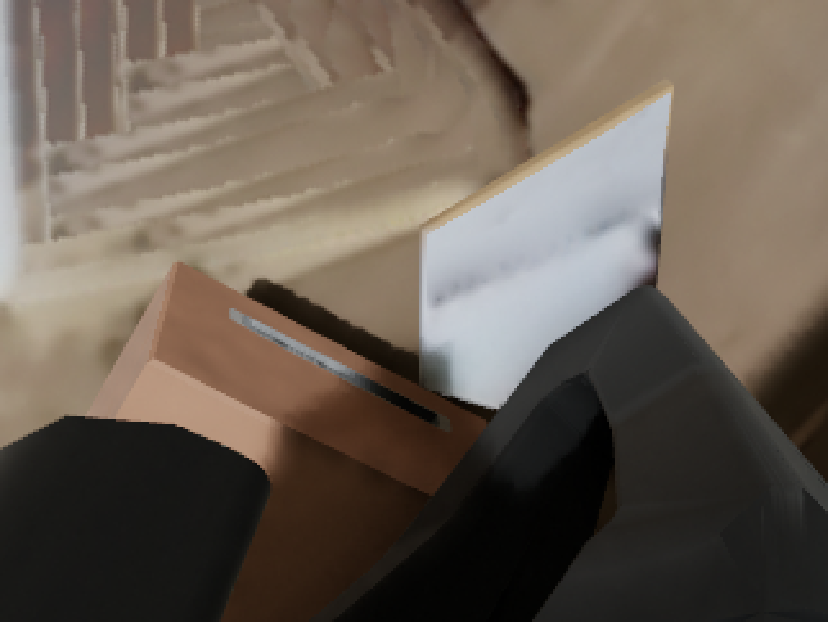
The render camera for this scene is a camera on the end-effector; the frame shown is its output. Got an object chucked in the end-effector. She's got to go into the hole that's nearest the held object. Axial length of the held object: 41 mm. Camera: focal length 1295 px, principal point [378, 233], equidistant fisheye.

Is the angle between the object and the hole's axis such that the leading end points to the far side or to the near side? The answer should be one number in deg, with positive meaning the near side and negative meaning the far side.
+1

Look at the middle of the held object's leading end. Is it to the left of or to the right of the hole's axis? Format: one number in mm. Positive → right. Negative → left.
+11.0

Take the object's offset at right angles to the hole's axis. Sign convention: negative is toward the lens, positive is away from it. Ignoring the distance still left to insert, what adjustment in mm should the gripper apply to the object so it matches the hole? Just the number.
4.7

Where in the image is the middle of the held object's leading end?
[445, 399]

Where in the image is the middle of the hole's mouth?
[342, 371]

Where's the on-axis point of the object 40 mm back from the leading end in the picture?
[657, 88]

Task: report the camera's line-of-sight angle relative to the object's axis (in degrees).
69 degrees

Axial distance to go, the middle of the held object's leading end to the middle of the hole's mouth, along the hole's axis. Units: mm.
6.2 mm

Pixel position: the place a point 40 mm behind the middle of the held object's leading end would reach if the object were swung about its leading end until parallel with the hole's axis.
[659, 90]
